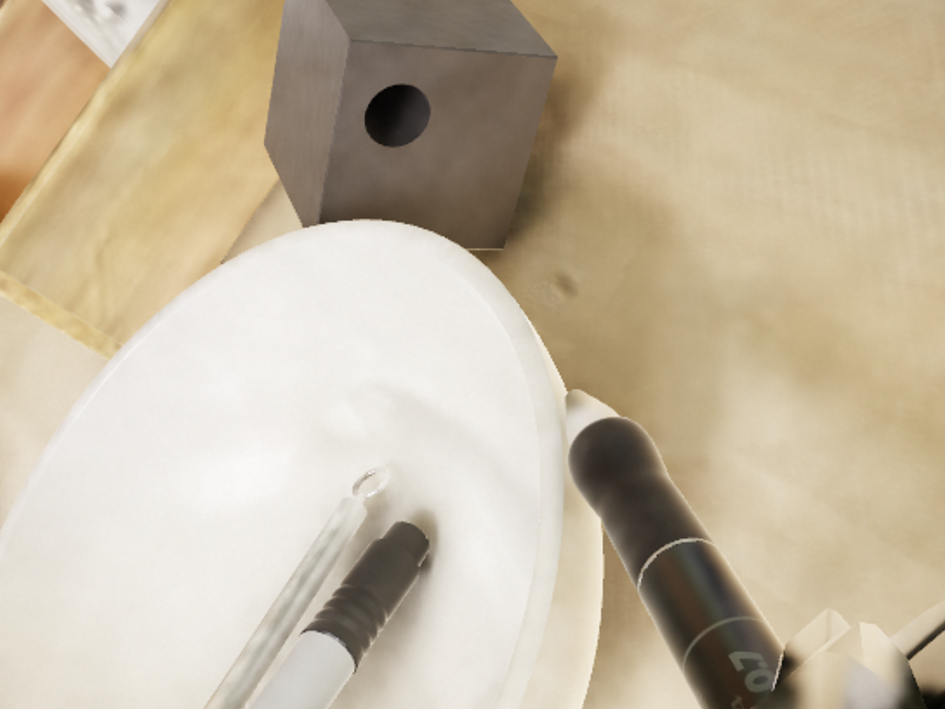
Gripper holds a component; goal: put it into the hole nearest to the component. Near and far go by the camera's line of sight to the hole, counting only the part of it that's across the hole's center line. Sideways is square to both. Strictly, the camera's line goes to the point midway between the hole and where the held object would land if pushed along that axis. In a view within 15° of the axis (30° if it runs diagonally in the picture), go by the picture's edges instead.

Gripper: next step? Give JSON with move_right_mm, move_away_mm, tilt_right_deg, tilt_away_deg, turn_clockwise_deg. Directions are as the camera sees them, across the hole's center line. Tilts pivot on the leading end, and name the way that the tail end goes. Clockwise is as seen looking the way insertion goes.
{"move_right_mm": 0.0, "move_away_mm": 4.4, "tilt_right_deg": 1, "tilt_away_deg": 13, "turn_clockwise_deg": 0}
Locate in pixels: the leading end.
[573, 396]
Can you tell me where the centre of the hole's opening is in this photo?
[397, 116]
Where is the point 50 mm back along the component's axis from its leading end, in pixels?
[696, 601]
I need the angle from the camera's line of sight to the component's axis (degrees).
34 degrees
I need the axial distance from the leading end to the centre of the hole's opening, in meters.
0.0929 m
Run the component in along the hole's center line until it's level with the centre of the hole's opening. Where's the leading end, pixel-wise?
[387, 99]
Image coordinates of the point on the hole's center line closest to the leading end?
[584, 413]
